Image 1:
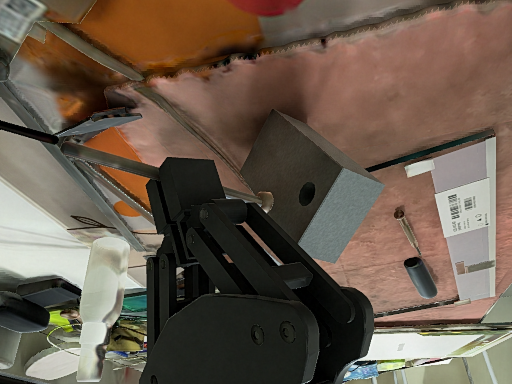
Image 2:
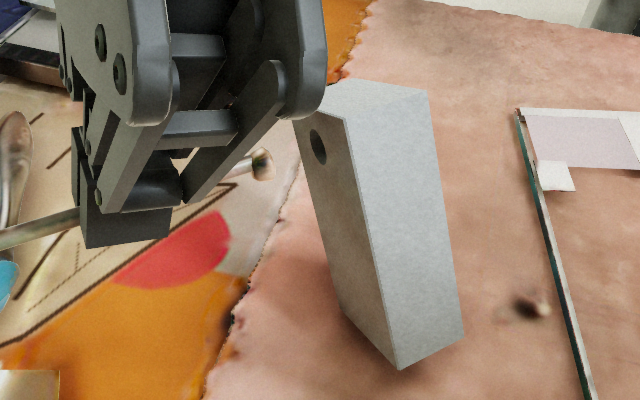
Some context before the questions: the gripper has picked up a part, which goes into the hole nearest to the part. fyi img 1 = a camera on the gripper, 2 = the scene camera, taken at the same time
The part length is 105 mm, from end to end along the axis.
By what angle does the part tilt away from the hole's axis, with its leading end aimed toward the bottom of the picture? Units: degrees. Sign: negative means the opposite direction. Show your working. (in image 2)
Leading end at (270,162)
50 mm back along its center line: (68,225)
If it were straight, that would be at (72,232)
The difference has a component of 7.2 px toward the top of the picture
At about 4.37 px/mm, that's 7.2 / 4.37 = 1.6 mm
Its rear end leans asin(1.6 / 50) = 2° that way, so its leading end points toward the bottom of the picture
Answer: 2
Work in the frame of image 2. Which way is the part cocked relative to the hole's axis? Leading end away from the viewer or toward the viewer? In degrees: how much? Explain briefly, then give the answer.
If it were straight, the part would be seen about 77° from end-on
It's seen about 75° from end-on
Its rear end leans 77 - 75 = 2° toward the viewer, so its leading end points away from the viewer
Answer: 2° away
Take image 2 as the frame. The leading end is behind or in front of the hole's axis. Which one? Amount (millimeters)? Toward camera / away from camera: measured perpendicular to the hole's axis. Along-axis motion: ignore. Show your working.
Image 2: leading end at (270,162), hole at (317,147)
Image 1: leading end at (268,203), hole at (306,193)
Let g be the gap along the axis, d the offset away from image 2's camera, and s the offset downward in image 2
s ≈ -0.5 mm
In image 2 it looks 12.8 mm out along the axis: 0.95 g + 0.32 d = 12.8
In image 1 it looks 8.9 mm across the axis (down is positive): -1.0 d = 8.9
Solving: g = 16.5 mm, d = -8.9 mm
Answer: 8.9 mm in front
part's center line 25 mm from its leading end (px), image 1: (213,188)
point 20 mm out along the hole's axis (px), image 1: (267,180)
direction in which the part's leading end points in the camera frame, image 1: [0.83, 0.25, 0.51]
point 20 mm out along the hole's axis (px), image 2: (252,170)
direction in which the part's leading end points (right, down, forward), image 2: [0.90, -0.31, 0.32]
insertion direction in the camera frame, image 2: [0.89, -0.35, 0.29]
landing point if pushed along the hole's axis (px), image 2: (327,142)
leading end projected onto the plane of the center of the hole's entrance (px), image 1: (300,214)
